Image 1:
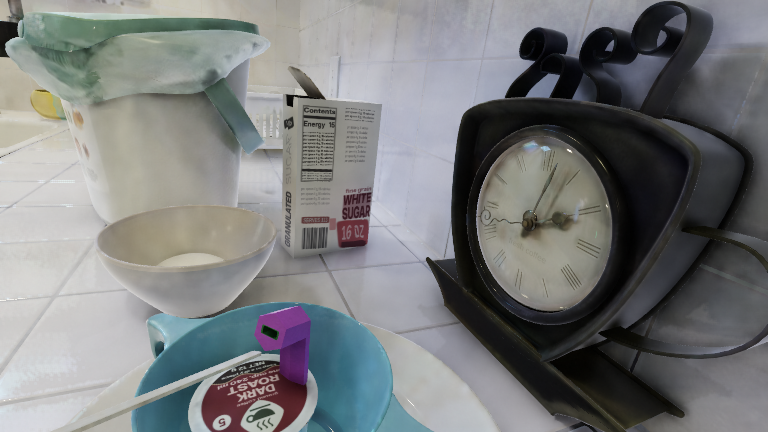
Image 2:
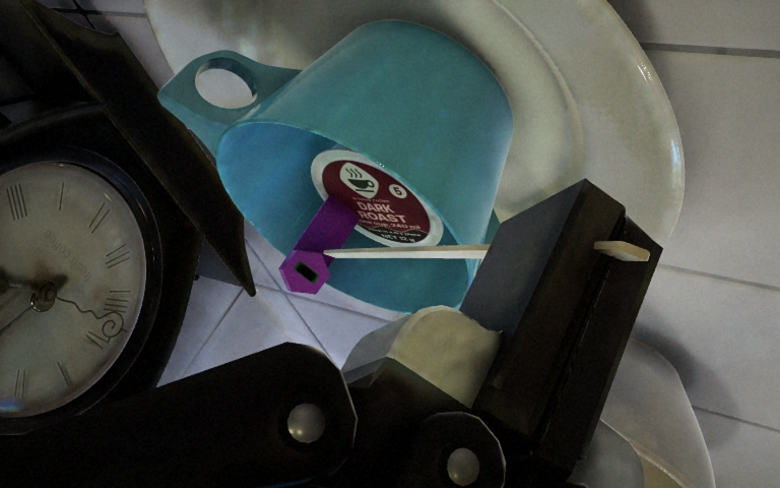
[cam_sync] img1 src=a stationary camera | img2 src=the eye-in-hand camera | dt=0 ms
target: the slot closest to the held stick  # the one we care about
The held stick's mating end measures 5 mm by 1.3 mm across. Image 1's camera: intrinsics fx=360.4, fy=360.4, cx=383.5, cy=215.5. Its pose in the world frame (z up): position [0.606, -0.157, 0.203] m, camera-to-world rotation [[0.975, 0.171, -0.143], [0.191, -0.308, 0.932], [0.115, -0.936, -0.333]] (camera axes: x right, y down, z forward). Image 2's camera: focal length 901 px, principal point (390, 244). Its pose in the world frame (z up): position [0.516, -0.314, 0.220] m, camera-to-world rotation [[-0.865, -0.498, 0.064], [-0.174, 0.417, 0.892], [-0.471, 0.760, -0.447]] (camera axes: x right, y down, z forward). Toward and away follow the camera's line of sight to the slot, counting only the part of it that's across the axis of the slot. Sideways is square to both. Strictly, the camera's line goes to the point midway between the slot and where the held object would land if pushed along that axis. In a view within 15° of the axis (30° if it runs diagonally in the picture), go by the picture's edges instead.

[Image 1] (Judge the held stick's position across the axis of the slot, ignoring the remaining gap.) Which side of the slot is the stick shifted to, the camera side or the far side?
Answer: The far side, 8 mm.
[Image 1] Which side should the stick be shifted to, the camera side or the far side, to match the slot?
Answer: The camera side, 8 mm.
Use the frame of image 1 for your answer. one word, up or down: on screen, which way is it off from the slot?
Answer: down
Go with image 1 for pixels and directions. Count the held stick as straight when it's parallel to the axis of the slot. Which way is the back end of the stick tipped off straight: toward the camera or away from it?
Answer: The back end is tipped away from the camera.
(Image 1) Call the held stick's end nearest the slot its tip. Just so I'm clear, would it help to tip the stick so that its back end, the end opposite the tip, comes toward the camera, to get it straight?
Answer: Yes
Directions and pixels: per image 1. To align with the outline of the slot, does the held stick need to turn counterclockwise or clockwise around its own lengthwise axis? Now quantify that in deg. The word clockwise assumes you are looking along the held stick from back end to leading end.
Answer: clockwise, 19°
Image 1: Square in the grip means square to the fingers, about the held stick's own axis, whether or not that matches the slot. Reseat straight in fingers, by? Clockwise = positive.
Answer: +16°
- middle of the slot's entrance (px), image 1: (269, 332)
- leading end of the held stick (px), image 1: (257, 352)
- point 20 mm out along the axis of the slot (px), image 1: (229, 346)
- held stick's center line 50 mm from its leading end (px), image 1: (108, 413)
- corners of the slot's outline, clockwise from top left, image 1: (264, 325), (277, 331), (275, 339), (262, 332)
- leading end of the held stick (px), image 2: (330, 254)
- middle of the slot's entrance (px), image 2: (306, 272)
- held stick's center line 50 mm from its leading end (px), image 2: (371, 253)
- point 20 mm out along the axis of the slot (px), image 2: (313, 273)
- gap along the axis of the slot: 0.001 m
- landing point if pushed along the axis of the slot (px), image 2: (330, 254)
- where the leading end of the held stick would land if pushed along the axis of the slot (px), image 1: (258, 352)
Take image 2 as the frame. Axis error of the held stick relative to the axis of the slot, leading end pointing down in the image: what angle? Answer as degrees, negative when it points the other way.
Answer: 0
